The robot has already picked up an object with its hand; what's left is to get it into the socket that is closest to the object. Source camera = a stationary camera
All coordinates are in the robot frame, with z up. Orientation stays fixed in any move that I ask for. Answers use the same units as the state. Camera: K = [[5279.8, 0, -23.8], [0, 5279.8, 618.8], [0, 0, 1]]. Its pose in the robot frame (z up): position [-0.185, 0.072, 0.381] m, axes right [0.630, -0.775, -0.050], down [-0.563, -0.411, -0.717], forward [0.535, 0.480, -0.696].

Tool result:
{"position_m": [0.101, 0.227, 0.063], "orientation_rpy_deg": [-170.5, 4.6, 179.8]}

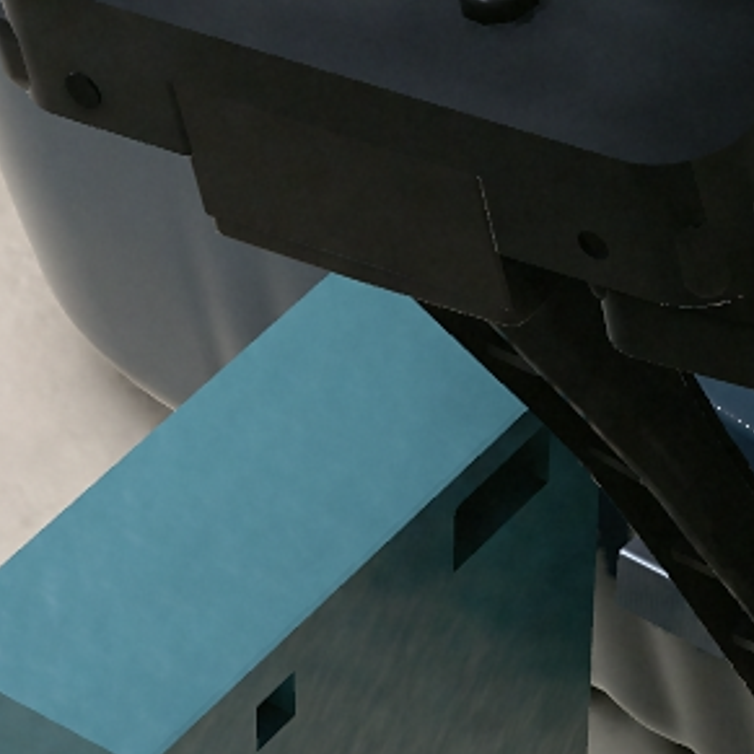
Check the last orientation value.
[-170.5, 4.6, 179.8]
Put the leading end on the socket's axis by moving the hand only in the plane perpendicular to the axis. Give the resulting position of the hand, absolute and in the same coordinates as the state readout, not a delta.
[0.093, 0.227, 0.068]
